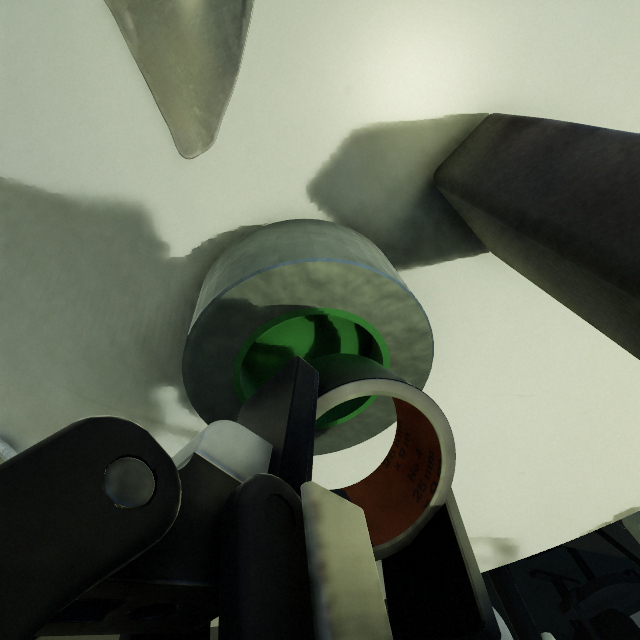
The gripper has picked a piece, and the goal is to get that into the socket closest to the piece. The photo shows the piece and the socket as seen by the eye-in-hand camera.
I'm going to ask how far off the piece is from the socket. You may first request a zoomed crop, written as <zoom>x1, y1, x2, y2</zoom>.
<zoom>180, 180, 540, 540</zoom>
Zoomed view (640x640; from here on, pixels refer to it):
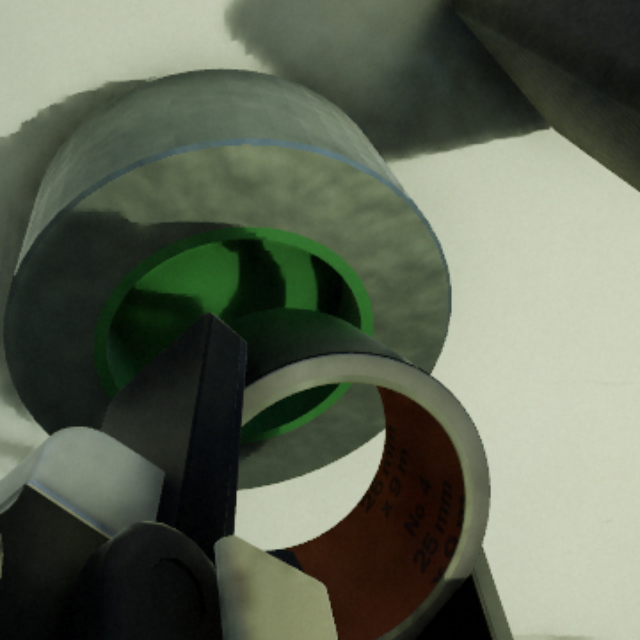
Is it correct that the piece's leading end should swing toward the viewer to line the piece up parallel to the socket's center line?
Yes
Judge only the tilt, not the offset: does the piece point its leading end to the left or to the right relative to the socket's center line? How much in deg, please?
10° left
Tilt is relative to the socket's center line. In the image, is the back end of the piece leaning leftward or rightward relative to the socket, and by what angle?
Rightward, 10°
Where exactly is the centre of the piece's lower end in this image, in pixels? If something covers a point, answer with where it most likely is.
(279, 442)
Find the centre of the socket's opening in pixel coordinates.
(237, 348)
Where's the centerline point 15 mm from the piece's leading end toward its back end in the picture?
(308, 485)
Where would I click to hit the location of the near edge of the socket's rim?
(214, 242)
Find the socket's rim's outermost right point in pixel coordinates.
(361, 322)
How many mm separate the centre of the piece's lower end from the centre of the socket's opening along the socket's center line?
26 mm
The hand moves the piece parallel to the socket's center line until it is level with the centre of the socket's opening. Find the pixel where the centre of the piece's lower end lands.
(257, 342)
